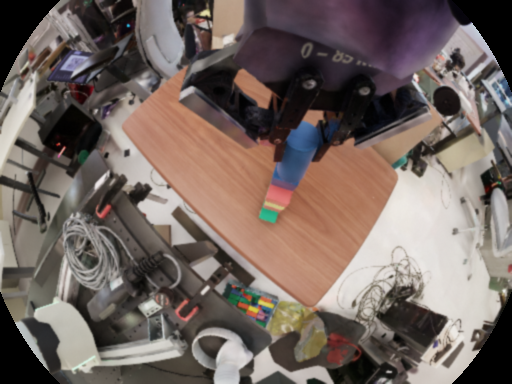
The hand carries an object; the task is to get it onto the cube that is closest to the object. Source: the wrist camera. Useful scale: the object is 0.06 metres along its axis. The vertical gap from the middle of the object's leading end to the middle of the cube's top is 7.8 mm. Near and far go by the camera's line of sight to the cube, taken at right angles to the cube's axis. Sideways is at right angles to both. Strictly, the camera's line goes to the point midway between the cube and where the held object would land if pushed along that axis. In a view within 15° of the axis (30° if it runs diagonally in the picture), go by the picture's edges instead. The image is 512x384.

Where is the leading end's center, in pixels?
[291, 170]

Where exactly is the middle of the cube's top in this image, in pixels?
[289, 169]

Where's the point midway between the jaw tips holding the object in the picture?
[295, 152]

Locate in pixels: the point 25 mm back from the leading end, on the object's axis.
[295, 158]

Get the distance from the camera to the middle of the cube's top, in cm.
20.6 cm

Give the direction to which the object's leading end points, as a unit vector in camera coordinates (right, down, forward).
[0.03, 0.34, 0.94]

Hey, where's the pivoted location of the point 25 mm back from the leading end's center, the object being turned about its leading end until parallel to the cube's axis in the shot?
[295, 161]

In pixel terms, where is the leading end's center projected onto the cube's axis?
[290, 166]

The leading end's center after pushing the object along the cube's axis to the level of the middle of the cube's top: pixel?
[290, 172]

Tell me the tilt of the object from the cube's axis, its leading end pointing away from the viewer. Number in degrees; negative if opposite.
-6

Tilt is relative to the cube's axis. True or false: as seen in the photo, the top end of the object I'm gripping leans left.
True

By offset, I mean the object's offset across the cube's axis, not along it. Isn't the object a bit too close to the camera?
Yes
